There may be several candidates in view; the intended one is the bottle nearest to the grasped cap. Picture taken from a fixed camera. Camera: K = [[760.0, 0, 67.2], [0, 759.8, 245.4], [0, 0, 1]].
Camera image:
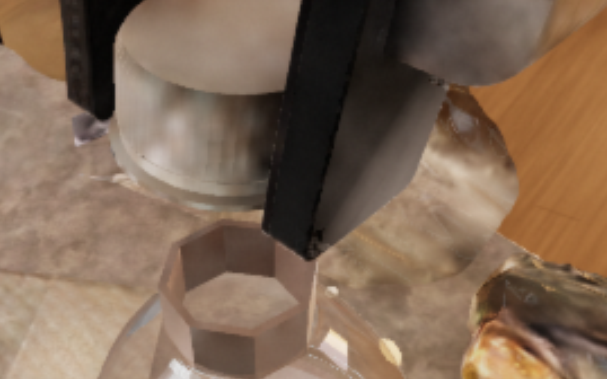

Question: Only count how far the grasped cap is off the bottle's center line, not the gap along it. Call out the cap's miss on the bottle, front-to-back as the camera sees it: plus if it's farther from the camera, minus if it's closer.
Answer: +2.8 mm
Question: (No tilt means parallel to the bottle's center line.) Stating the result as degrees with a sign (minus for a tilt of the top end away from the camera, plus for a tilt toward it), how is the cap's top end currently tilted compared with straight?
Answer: -1.6°
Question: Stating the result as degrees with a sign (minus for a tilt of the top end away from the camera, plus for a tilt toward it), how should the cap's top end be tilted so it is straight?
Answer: +1.6°
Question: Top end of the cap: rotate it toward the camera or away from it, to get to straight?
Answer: Toward
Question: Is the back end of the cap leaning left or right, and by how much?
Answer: Right, 7.8°
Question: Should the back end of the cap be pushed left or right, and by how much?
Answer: Left, 7.8°
